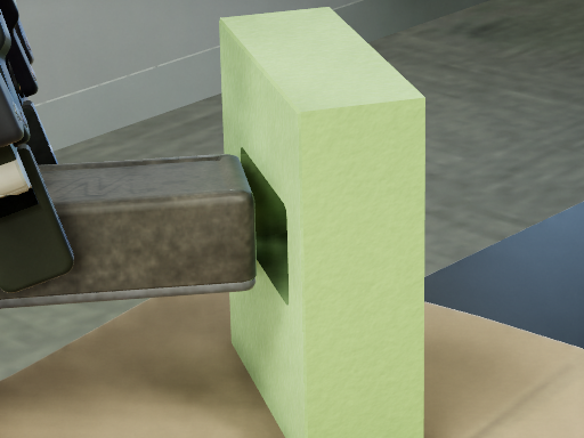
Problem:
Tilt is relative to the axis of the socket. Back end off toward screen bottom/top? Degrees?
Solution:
Toward screen top, 4°
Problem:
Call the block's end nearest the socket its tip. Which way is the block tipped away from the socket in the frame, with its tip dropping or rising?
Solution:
dropping
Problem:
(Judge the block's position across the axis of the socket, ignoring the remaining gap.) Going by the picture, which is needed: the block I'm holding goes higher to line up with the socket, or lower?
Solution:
lower
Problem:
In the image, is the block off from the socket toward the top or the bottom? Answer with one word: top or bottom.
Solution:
top
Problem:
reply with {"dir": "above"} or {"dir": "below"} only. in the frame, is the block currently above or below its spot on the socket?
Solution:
{"dir": "above"}
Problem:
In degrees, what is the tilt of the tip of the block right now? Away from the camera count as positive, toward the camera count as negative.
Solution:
-8°
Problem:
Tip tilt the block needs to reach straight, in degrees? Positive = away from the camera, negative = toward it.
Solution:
+8°
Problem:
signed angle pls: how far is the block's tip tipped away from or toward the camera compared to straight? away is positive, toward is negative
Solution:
-8°
